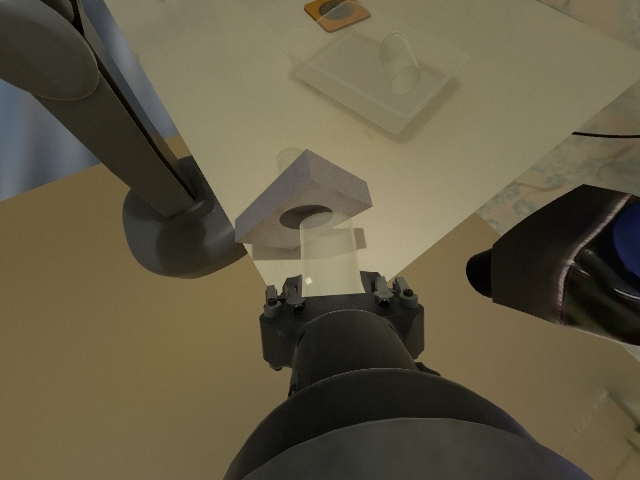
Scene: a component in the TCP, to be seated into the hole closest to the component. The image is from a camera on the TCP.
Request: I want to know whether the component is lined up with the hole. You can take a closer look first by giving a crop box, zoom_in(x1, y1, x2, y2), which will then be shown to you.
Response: zoom_in(240, 160, 410, 330)
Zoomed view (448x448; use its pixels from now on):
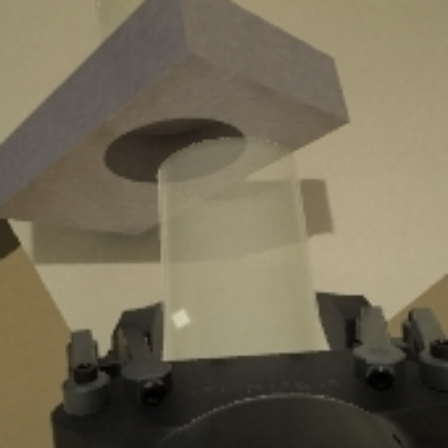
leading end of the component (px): (227, 172)
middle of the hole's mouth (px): (176, 154)
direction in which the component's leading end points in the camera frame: [-0.07, -0.92, 0.39]
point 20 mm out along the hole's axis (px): (181, 193)
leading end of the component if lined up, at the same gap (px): (180, 182)
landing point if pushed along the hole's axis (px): (222, 144)

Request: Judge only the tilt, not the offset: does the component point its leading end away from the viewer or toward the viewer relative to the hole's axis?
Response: away

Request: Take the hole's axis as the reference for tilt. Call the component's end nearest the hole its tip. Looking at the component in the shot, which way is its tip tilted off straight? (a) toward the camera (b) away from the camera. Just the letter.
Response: b

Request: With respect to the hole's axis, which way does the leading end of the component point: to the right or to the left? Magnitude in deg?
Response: 4 degrees right

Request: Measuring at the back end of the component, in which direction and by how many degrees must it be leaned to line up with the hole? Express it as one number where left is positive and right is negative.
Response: -4°

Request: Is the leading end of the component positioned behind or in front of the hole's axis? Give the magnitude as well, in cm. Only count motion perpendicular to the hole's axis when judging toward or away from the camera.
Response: Hard to tell from this view: probably between 1.10 cm in front and 0.10 cm behind. A closer look or another angle would help.
